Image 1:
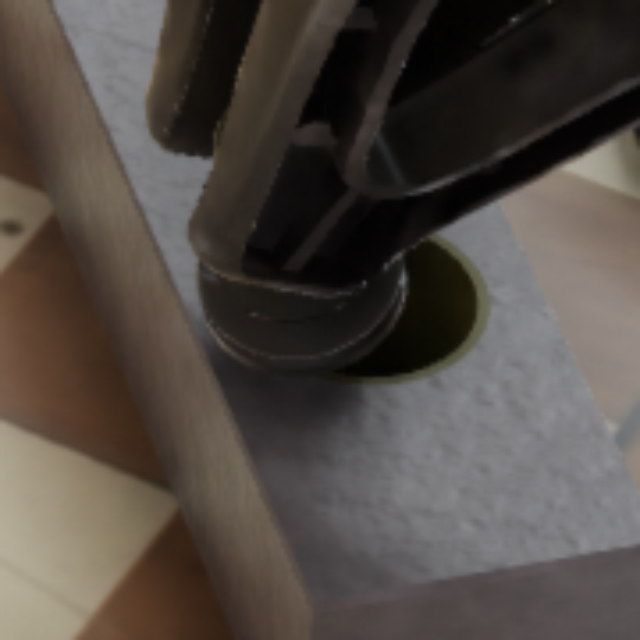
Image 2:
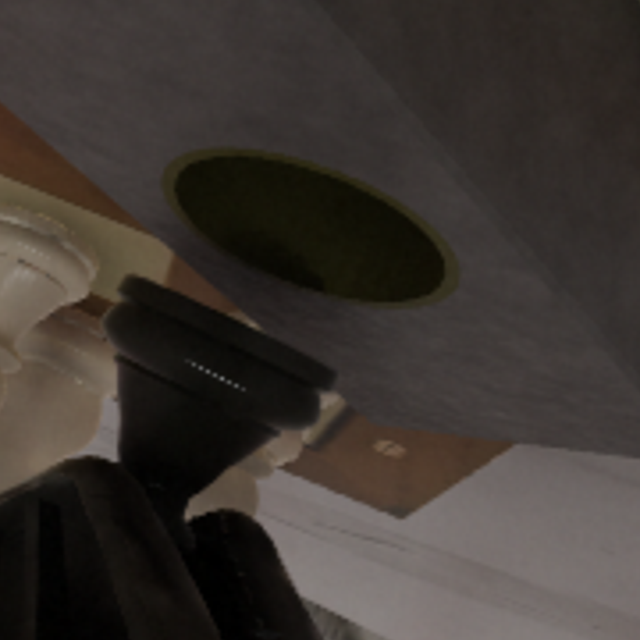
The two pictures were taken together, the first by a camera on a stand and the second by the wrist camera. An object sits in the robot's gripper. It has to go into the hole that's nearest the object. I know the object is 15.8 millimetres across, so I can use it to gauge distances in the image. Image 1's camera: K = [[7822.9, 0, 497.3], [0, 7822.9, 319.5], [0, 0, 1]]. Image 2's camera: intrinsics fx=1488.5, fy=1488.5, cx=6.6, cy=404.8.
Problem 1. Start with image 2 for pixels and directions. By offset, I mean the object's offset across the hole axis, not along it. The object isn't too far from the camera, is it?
Yes, it is.
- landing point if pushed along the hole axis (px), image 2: [259, 257]

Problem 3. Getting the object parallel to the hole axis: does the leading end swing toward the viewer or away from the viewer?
away

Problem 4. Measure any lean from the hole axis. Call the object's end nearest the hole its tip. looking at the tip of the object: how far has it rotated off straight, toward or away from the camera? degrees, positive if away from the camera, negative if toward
-18°
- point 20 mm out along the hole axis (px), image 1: [382, 104]
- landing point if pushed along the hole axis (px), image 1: [301, 339]
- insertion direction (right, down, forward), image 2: [0.40, -0.89, 0.22]
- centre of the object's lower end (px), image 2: [232, 321]
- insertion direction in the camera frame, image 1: [-0.08, 0.73, 0.68]
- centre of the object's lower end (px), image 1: [305, 292]
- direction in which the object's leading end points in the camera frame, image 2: [0.43, -0.90, -0.09]
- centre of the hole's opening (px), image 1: [364, 298]
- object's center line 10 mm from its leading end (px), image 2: [166, 456]

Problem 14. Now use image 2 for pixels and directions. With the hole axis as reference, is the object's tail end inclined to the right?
no
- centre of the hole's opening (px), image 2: [306, 233]

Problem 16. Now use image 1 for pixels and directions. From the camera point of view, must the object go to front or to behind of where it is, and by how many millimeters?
To behind, 5.2 mm

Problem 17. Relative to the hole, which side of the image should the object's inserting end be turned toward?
Left

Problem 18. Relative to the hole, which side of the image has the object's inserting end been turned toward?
Right
